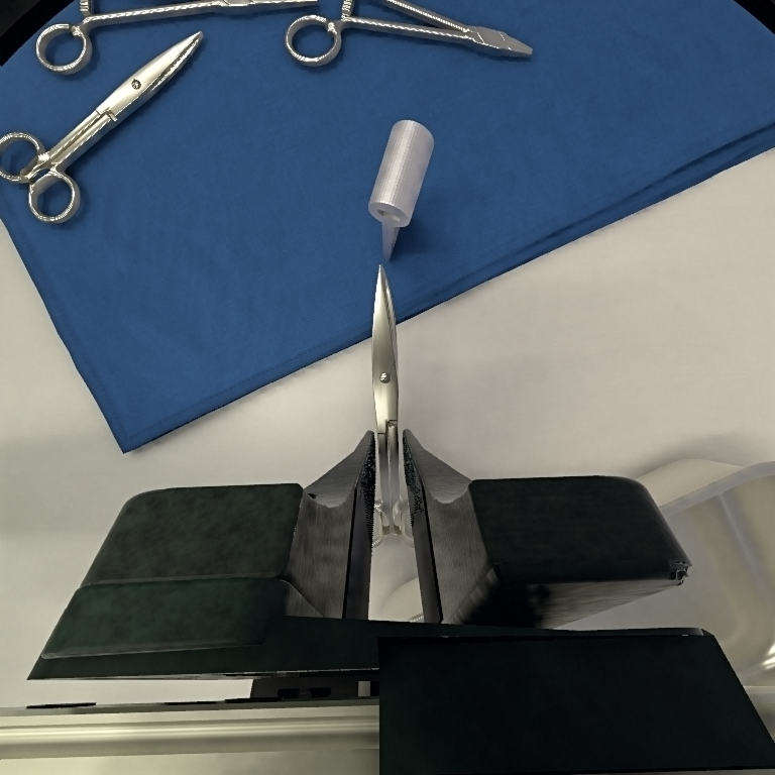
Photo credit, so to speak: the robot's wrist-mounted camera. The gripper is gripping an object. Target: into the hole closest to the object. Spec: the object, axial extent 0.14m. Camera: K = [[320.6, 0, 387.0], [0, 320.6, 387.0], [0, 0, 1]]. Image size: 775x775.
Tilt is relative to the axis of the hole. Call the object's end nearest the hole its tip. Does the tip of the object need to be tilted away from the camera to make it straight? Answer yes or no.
yes

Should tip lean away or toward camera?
away

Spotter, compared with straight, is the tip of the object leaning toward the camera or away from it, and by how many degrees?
Toward the camera, 11°

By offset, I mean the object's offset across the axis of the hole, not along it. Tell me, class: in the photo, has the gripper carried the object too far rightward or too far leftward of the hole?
It has carried it too far rightward.

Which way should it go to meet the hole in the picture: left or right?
Left

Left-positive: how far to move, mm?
3.0 mm

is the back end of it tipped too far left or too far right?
right
